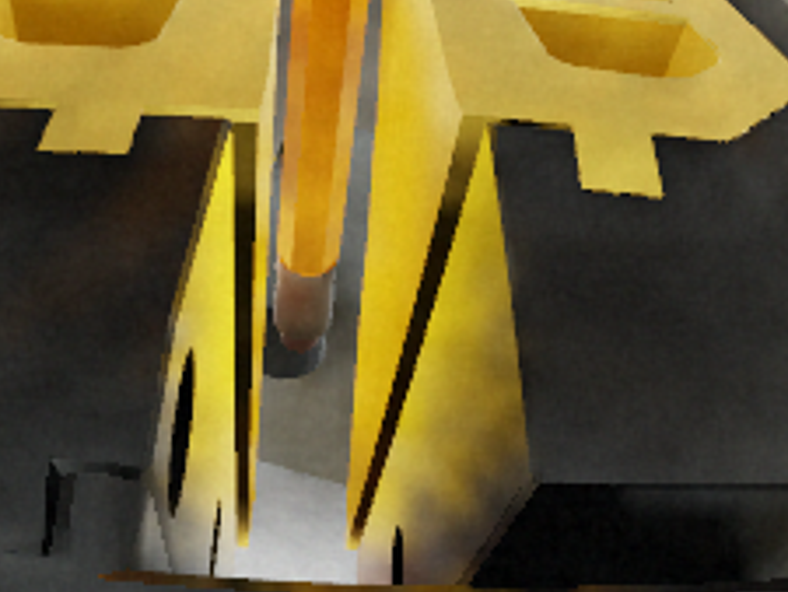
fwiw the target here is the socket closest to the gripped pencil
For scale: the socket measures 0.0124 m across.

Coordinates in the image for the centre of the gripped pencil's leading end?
(299, 338)
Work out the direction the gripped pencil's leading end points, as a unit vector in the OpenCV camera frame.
[-0.04, 0.74, 0.68]
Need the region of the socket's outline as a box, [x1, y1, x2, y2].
[235, 306, 325, 378]
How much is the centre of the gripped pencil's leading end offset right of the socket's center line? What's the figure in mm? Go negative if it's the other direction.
2
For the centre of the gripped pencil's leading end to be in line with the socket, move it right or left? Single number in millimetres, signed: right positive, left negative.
-2
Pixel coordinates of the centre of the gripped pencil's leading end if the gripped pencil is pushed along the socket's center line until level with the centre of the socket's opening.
(299, 339)
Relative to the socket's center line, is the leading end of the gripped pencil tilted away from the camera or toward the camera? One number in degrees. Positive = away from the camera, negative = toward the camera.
-4
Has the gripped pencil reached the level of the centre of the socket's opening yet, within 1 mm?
Yes
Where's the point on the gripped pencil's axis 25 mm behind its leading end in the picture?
(312, 199)
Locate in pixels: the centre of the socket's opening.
(281, 341)
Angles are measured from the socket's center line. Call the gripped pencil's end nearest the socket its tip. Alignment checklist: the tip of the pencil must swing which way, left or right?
left
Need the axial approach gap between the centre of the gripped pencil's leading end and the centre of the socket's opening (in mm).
0
